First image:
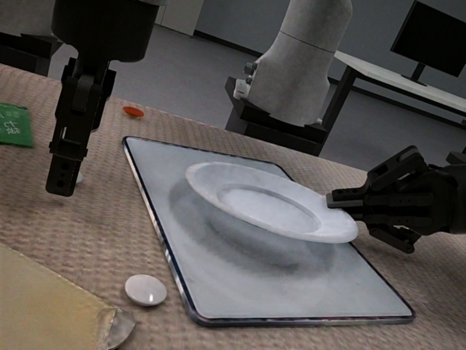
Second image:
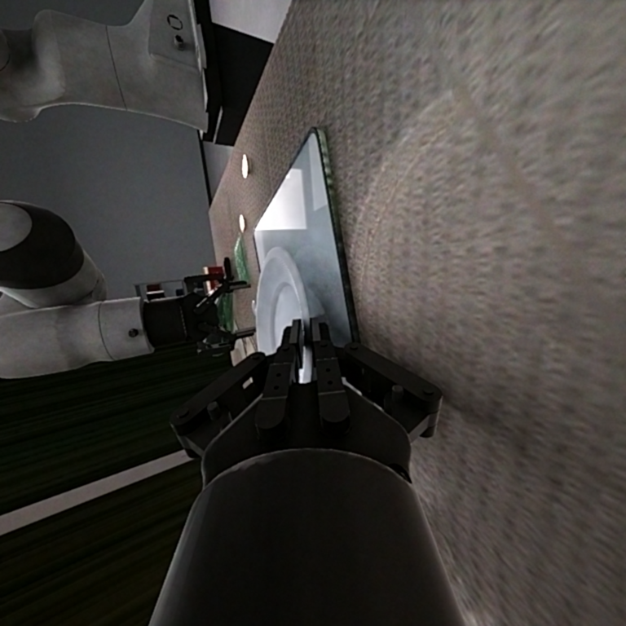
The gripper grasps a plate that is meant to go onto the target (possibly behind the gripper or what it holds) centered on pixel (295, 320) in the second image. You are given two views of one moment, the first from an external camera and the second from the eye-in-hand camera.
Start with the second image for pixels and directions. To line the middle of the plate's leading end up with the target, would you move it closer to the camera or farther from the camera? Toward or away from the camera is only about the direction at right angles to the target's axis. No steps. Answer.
Farther
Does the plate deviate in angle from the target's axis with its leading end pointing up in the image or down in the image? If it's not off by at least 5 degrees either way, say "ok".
Down
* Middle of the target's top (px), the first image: (251, 215)
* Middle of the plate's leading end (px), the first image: (266, 211)
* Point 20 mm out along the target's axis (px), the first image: (258, 199)
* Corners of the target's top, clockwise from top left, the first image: (123, 136), (276, 164), (417, 317), (198, 320)
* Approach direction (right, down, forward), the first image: [-0.35, 0.86, 0.37]
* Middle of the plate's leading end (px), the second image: (288, 333)
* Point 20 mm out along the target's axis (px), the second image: (279, 323)
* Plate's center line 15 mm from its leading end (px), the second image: (275, 334)
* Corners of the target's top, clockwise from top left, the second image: (316, 124), (382, 499), (286, 412), (253, 232)
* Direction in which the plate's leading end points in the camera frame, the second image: [0.90, -0.04, 0.44]
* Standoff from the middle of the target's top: 14 mm
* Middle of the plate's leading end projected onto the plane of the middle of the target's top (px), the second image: (299, 330)
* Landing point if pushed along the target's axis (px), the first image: (261, 222)
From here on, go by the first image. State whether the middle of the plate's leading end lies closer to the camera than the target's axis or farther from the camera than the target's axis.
Closer
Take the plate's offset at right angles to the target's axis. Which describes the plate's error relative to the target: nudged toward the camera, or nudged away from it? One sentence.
It's nudged toward the camera.
